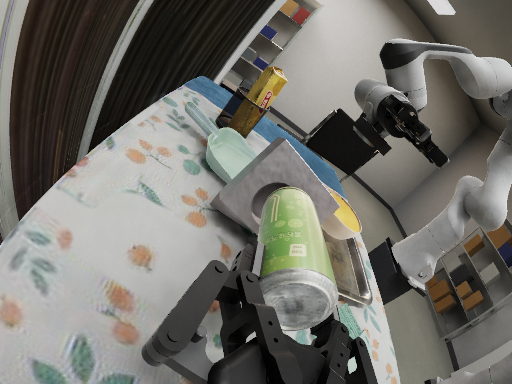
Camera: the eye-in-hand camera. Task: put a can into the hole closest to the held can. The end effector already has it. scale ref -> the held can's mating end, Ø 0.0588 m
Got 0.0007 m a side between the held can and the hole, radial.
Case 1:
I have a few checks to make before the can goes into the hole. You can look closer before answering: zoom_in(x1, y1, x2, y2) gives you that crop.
zoom_in(220, 70, 430, 280)
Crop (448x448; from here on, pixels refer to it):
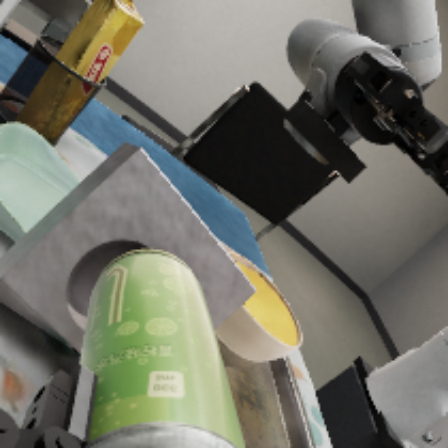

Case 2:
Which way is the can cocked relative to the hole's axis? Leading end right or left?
Right

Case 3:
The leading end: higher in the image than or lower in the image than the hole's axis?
Higher

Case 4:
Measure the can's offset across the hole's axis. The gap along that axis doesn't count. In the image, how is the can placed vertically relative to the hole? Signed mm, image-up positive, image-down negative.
+3.7 mm

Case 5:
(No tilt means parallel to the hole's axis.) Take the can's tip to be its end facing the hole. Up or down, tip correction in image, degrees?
Down 3°
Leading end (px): (146, 298)
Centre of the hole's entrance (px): (119, 291)
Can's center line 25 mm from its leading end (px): (148, 320)
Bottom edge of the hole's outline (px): (117, 339)
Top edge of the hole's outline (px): (120, 239)
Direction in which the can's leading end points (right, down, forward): [0.10, -0.36, 0.93]

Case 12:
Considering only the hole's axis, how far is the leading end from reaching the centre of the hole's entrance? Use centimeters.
Hard to tell from this far: probably 1.00 to 4.00 cm. A closer look would help.
